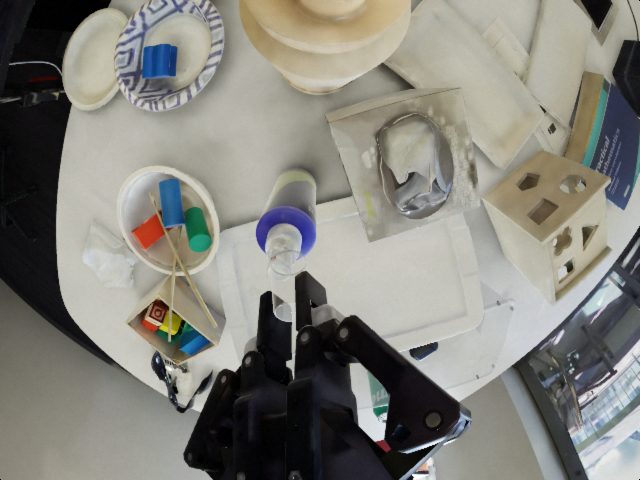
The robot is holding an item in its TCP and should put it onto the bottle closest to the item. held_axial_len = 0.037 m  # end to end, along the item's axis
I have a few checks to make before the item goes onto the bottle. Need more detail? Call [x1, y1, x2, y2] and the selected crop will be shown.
[230, 200, 350, 320]
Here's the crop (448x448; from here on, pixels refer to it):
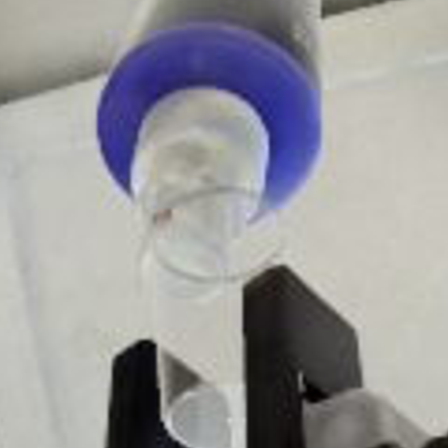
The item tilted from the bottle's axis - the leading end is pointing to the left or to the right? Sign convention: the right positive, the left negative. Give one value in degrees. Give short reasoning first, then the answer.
Leading end at [218, 236]
30 mm back along its center line: [232, 382]
If it were straight, that would be at [201, 350]
The difference has a component of 36.4 px to the right
At about 6.86 px/mm, that's 36.4 / 6.86 = 5.3 mm
Its rear end leans asin(5.3 / 30) = 10° that way, so its leading end points to the left
Answer: -10
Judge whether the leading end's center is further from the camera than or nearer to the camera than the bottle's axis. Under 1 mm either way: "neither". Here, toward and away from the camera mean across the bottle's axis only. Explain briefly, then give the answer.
Leading end at [218, 236], bottle at [181, 272]
Gap along the axis ≈ 4.5 mm
Pushed straight on, it lands at [220, 222]
Its miss has a component of 56.3 px nearer to the camera
Scale that way ≈ 4.73 px/mm
Offset = 56.3 / 4.73 = 11.9 mm
Answer: nearer
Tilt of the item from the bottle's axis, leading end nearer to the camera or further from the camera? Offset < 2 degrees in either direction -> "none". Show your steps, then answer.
Leading end at [218, 236]
30 mm back along its center line: [232, 382]
If it were straight, that would be at [201, 350]
The difference has a component of 31.1 px further from the camera
At about 5.16 px/mm, that's 31.1 / 5.16 = 6.0 mm
Its rear end leans asin(6.0 / 30) = 12° that way, so its leading end points nearer to the camera
Answer: nearer
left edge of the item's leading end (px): [150, 232]
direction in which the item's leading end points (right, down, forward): [-0.14, -0.66, 0.74]
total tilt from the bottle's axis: 16 degrees
